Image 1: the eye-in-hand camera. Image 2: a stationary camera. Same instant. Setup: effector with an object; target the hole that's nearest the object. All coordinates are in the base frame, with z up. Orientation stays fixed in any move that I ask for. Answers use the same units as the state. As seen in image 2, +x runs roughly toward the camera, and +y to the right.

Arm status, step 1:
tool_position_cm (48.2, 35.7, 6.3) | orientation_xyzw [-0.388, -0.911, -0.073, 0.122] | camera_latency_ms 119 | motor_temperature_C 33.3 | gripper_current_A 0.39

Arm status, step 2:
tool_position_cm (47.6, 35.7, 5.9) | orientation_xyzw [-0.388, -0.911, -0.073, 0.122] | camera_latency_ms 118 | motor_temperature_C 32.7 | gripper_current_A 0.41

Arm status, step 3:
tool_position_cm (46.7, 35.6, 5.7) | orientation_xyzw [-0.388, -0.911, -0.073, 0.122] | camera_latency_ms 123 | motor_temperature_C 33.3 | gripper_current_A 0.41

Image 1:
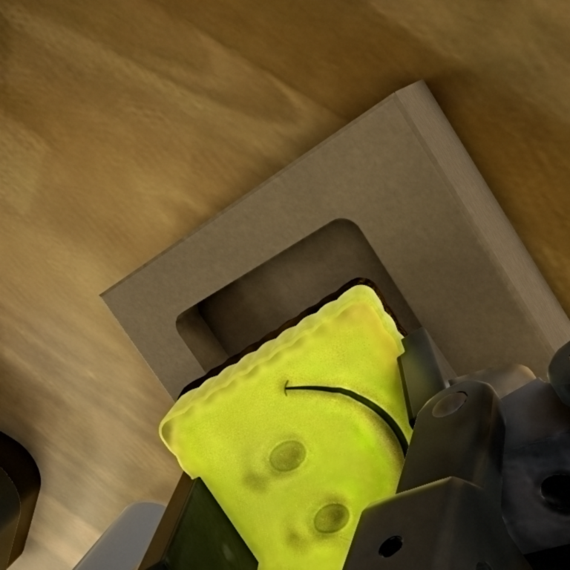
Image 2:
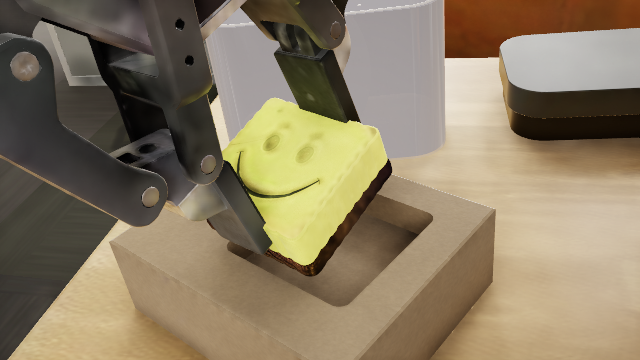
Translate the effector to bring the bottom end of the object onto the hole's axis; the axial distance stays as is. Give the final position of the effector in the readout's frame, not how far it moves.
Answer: (47.3, 36.5, 5.7)
